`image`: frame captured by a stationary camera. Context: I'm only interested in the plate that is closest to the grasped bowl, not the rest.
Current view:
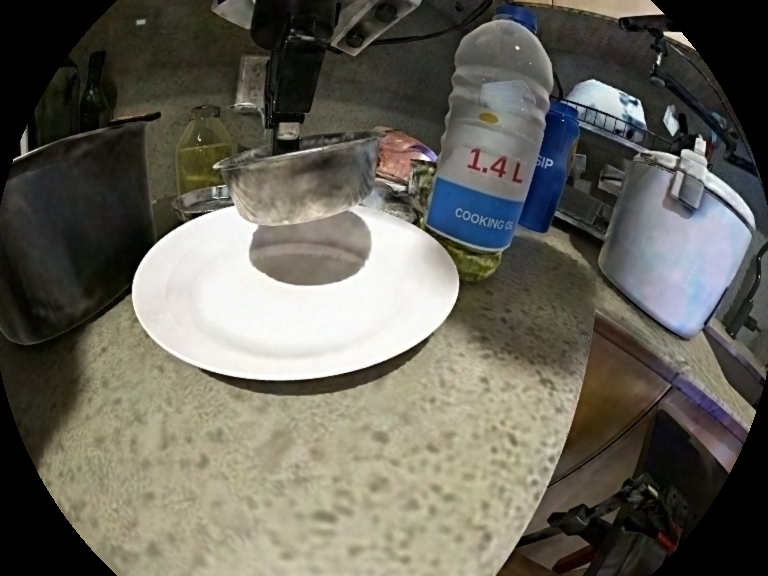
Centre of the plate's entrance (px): x=293, y=242
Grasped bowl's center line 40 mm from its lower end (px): x=297, y=145
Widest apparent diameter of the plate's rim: 318 px
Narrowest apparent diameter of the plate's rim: 171 px
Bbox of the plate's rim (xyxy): [134, 199, 453, 371]
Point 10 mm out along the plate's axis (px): x=293, y=229
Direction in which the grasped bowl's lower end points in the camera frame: [0.05, 0.80, 0.60]
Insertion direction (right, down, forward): [-0.15, 0.83, 0.54]
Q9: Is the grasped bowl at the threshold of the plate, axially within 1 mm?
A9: No
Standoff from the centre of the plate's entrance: 28.6 mm
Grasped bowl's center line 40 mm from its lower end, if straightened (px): x=310, y=144
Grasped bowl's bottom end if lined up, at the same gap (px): x=294, y=204
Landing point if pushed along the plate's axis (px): x=304, y=238
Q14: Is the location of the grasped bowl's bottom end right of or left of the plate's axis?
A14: Right
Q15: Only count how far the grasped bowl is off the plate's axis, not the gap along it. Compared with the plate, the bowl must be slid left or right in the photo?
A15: Left
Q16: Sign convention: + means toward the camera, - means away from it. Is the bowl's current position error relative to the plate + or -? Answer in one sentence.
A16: The error is -.
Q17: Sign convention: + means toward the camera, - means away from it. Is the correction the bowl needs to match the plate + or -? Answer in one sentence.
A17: The correction is +.
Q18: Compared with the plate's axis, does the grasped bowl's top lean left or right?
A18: Left
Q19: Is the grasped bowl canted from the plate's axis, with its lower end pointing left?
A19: No
